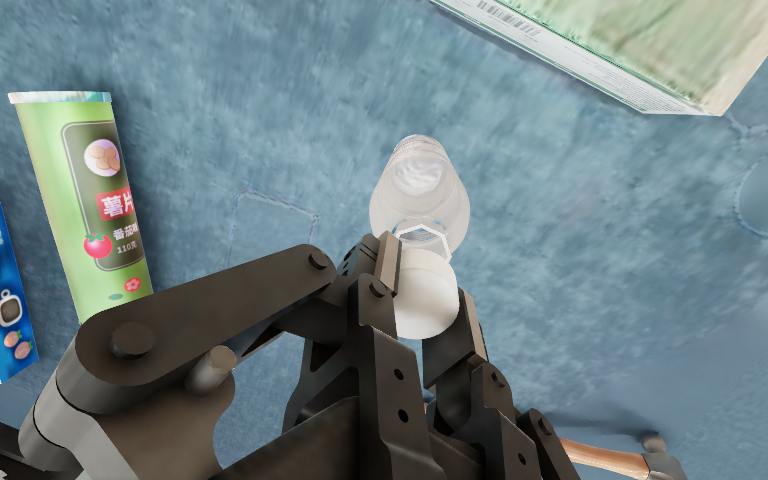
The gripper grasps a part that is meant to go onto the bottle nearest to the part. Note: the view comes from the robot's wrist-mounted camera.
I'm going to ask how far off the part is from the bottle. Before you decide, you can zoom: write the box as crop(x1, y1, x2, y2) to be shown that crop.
crop(320, 180, 480, 340)
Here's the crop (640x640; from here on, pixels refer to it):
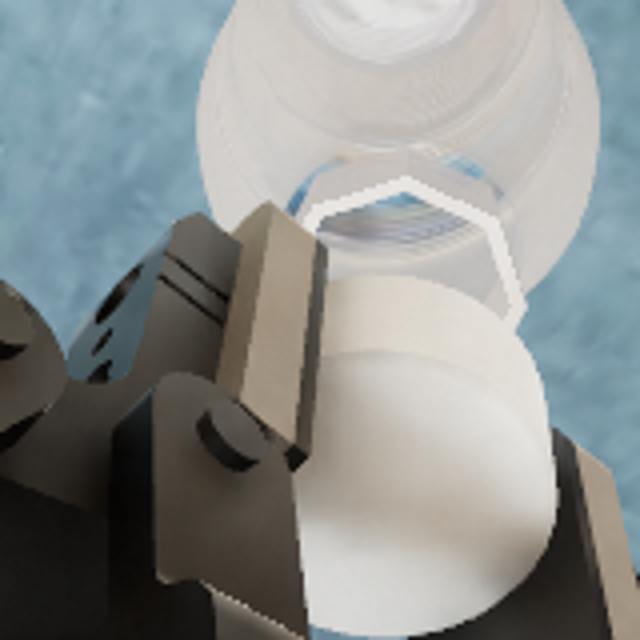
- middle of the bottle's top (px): (397,299)
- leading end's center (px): (380,417)
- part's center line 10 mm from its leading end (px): (379,480)
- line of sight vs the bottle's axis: 21°
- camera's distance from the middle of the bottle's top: 15.8 cm
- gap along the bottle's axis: 10 mm
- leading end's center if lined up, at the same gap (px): (397,339)
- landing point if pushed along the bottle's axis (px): (381,372)
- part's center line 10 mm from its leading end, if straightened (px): (380,466)
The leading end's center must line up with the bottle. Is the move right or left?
right
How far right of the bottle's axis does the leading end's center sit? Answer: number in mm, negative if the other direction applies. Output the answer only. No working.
-2
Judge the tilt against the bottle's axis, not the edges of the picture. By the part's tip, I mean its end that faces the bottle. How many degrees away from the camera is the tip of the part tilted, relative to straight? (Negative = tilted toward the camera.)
-8°
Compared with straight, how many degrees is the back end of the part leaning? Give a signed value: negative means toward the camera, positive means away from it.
+8°
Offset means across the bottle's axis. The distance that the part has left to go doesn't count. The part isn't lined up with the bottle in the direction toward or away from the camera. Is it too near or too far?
Too far
